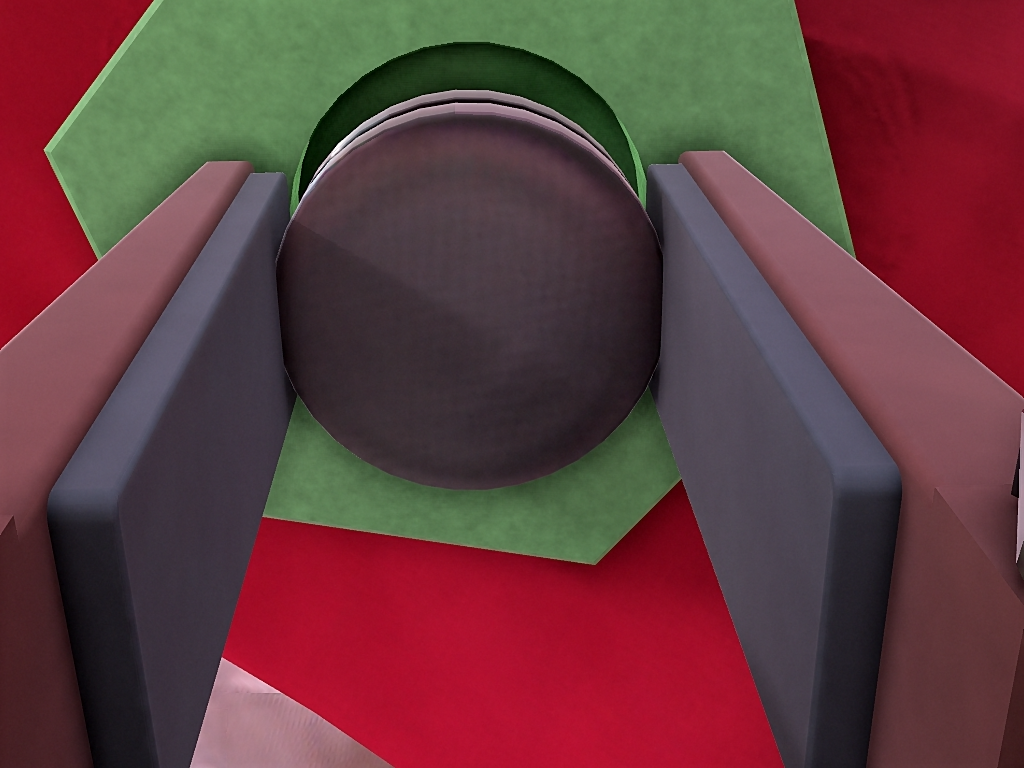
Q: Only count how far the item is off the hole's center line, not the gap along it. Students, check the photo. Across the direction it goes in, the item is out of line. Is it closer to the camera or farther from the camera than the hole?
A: Farther
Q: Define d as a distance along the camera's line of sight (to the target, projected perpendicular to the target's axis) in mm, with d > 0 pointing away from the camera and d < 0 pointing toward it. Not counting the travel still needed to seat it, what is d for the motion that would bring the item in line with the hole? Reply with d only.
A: -1.9
